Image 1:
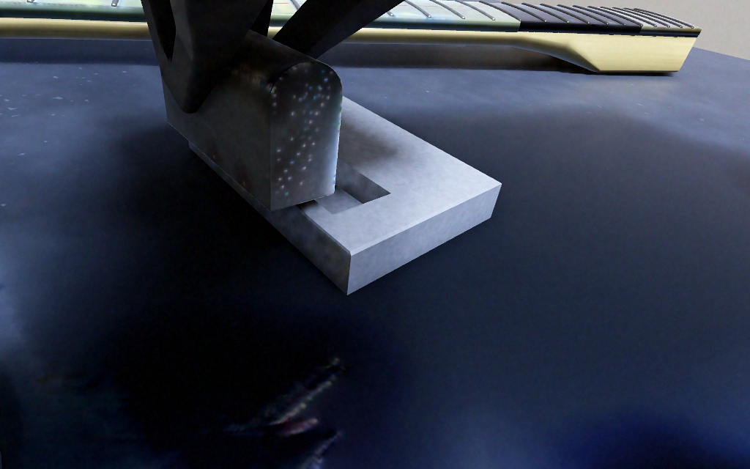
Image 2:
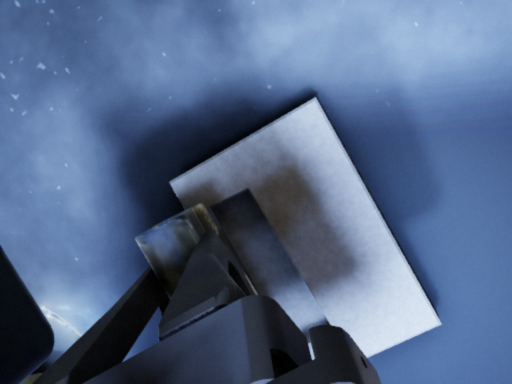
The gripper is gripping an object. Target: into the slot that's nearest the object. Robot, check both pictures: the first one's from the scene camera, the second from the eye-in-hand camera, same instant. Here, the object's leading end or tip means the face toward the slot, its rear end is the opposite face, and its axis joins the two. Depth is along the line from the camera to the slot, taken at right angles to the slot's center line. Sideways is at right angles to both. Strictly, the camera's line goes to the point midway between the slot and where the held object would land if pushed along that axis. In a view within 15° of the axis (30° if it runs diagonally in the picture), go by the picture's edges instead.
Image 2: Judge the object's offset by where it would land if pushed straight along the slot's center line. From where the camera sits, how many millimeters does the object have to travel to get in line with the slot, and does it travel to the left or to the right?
12.6 mm, to the right
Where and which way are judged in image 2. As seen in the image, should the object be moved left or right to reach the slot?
Right
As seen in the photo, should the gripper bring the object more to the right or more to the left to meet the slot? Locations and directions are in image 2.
It should bring it more to the right.
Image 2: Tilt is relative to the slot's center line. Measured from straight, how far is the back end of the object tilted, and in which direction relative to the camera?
3°, toward the camera
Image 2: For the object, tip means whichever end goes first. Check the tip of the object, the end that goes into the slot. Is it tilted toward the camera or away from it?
Away from it
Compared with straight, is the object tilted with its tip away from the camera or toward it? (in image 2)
It's tilted with its tip away from the camera.
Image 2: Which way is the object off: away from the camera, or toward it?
away
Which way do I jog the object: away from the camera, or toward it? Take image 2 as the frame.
toward
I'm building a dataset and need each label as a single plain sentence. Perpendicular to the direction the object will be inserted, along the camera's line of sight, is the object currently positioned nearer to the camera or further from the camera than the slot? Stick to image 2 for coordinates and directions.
It is positioned further from the camera.
